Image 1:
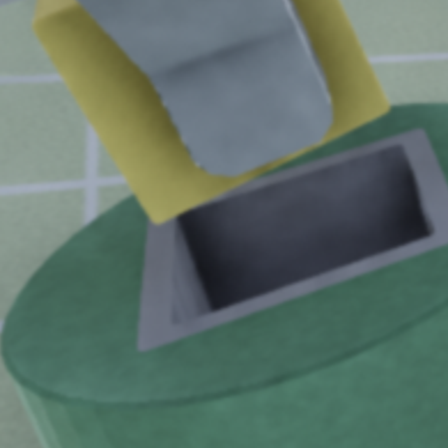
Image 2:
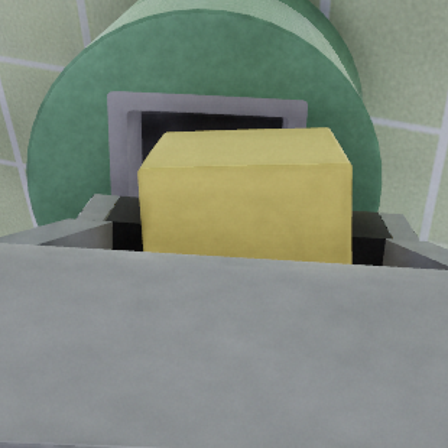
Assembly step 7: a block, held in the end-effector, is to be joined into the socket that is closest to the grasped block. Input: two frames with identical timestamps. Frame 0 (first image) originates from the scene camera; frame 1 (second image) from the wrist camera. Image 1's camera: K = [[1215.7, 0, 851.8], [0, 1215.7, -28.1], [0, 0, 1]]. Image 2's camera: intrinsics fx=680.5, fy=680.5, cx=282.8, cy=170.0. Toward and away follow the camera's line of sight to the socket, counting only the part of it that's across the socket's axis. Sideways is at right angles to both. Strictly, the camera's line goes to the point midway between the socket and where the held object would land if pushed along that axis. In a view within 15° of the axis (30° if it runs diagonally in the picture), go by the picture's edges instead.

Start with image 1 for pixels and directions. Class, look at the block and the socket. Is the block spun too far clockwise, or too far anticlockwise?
anticlockwise
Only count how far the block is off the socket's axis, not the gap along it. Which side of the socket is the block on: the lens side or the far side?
the far side
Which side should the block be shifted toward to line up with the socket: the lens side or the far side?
the lens side
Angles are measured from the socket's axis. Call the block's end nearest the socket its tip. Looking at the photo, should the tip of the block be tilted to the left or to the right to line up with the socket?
To the left.
